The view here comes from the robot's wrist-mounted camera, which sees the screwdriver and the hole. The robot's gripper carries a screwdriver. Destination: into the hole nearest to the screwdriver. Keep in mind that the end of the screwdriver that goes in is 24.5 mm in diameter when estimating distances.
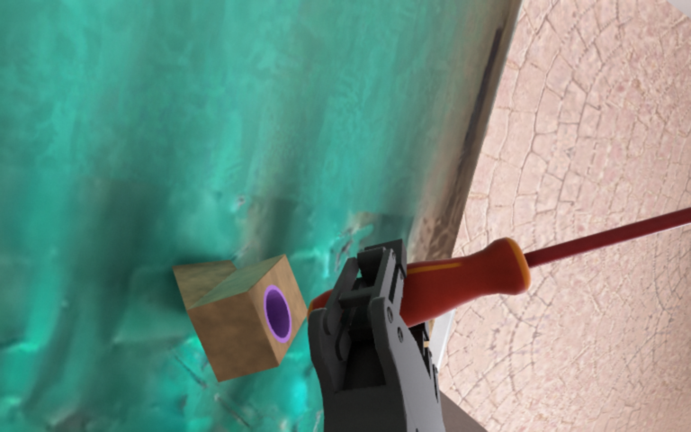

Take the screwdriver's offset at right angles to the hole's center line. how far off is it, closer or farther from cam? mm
closer, 16.7 mm

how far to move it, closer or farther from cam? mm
farther, 16.7 mm

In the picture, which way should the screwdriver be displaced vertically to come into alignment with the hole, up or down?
Up

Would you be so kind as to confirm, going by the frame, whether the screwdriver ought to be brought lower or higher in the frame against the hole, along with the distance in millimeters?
Higher, 8.5 mm

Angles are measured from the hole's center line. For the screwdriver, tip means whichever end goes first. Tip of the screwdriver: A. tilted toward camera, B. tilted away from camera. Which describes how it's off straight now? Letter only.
A

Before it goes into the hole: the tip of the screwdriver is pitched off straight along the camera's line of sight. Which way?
Toward the lens

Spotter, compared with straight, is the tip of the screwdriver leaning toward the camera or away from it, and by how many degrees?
Toward the camera, 2°
